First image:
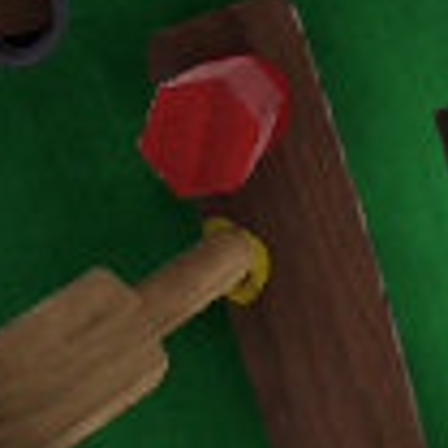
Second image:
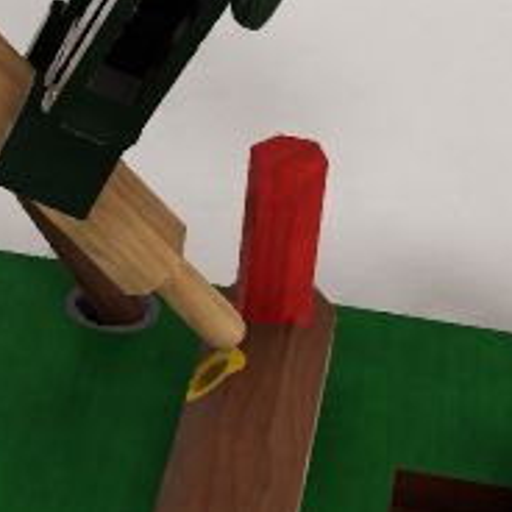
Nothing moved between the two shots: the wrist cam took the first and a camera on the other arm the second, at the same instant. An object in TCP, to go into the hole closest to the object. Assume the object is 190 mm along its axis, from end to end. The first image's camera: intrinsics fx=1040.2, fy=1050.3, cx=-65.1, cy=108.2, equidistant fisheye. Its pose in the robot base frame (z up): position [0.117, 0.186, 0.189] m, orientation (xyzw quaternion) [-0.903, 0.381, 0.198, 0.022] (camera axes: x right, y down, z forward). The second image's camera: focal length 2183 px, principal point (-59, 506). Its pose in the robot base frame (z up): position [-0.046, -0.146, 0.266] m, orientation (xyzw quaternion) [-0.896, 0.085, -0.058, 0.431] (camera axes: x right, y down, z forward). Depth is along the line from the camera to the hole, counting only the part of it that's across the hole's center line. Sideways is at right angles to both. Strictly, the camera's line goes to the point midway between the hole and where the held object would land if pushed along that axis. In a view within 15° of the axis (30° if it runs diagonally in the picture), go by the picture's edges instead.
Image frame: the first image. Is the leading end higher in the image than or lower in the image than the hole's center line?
higher
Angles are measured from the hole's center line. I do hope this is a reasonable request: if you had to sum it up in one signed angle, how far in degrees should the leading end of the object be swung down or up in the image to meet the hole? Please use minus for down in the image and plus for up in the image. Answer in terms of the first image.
-8.3°
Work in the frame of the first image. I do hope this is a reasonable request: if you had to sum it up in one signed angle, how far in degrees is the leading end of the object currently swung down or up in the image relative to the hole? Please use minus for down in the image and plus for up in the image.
+8.3°
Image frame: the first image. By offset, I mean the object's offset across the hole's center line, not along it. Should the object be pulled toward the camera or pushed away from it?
pushed
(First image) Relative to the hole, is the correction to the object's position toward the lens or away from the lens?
Away from the lens
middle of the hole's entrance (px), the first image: (230, 260)
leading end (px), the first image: (240, 245)
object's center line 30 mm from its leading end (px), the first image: (83, 356)
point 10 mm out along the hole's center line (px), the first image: (178, 285)
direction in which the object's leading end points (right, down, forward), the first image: [0.82, -0.42, 0.39]
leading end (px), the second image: (233, 338)
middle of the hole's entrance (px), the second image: (210, 373)
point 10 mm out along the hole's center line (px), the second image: (174, 336)
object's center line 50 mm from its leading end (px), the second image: (56, 158)
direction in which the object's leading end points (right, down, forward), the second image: [0.68, 0.60, 0.42]
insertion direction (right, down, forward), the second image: [0.69, 0.66, 0.29]
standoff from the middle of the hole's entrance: 2 mm
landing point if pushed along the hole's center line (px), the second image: (240, 346)
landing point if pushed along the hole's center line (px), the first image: (251, 240)
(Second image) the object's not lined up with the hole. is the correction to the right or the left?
to the left
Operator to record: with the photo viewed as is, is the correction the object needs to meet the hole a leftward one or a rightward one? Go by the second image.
Leftward
